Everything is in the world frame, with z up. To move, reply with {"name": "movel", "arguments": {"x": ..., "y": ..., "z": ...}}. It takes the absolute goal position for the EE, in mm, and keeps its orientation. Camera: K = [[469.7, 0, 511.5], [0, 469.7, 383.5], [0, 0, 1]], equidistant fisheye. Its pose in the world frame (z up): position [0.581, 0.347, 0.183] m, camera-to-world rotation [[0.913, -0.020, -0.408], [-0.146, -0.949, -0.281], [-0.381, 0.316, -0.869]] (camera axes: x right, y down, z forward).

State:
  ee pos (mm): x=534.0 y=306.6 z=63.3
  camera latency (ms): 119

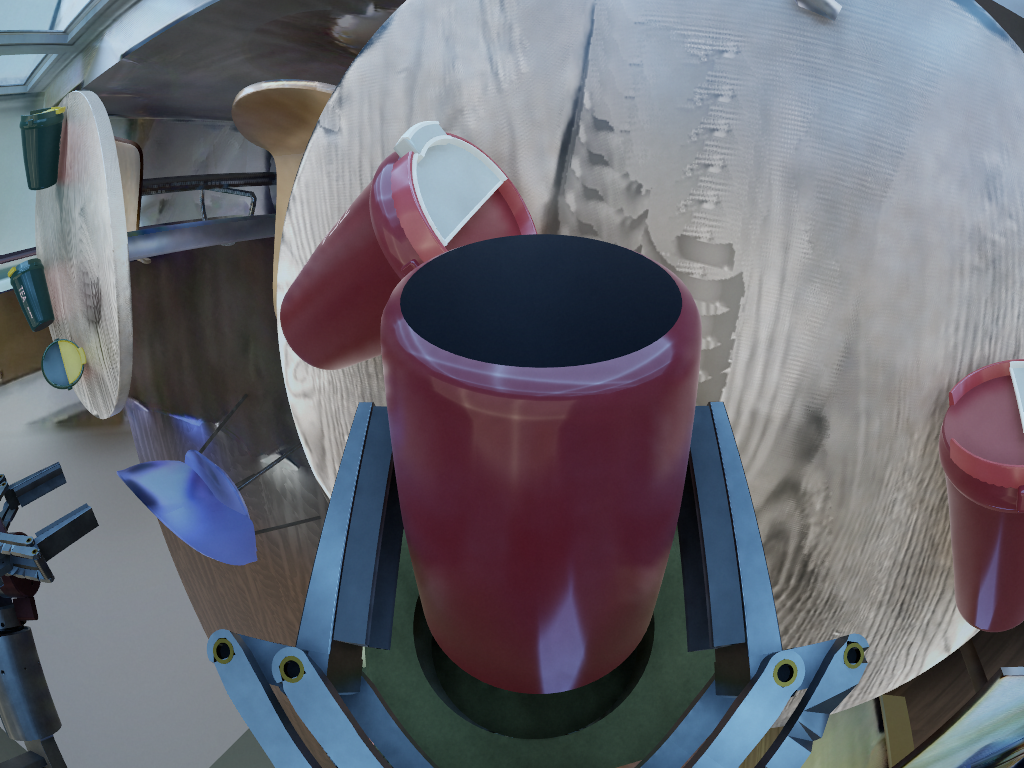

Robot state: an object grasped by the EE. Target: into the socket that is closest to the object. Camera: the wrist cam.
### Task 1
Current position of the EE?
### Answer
x=534.0 y=306.6 z=63.3
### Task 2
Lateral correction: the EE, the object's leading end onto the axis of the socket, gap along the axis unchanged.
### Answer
{"name": "movel", "arguments": {"x": 535.3, "y": 300.7, "z": 74.3}}
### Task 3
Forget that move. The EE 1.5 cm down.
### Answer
{"name": "movel", "arguments": {"x": 534.0, "y": 306.6, "z": 48.3}}
